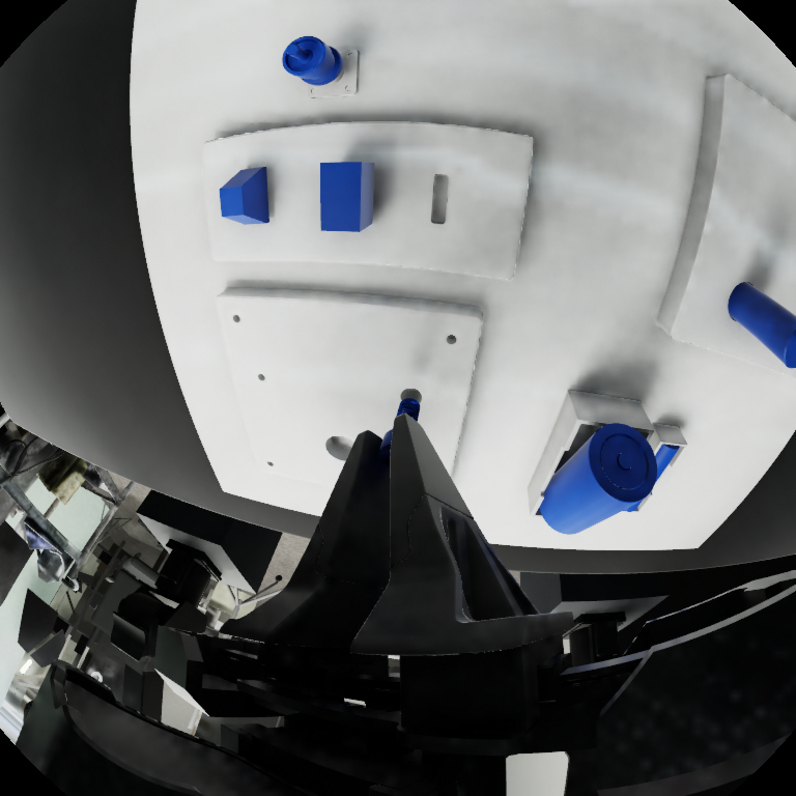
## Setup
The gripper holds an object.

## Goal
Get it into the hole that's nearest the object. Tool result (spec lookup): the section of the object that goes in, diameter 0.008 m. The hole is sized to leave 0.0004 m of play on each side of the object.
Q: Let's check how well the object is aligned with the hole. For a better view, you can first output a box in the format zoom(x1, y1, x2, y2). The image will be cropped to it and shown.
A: zoom(350, 340, 460, 450)
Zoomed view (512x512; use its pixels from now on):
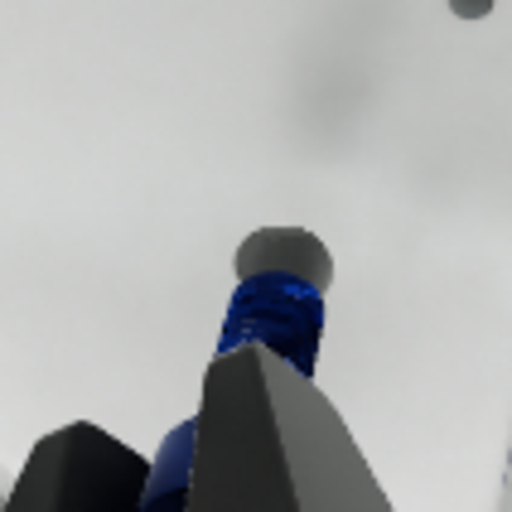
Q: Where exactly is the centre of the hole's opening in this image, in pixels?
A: (283, 267)
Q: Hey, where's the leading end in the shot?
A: (278, 306)
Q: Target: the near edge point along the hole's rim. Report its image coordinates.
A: (293, 227)
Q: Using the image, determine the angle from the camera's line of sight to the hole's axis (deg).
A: 37 degrees
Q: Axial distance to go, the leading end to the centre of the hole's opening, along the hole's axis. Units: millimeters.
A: 10 mm
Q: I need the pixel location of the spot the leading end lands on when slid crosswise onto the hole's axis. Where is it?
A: (267, 339)
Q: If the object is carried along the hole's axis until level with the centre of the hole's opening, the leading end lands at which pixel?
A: (294, 235)
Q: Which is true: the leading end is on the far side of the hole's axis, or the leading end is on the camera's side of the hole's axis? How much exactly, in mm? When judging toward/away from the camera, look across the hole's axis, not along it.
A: Camera's side, 4 mm
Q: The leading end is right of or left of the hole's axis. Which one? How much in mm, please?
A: 0 mm
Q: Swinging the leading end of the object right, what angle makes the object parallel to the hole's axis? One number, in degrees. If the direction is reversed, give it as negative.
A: 0
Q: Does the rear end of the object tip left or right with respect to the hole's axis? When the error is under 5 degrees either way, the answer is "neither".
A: neither
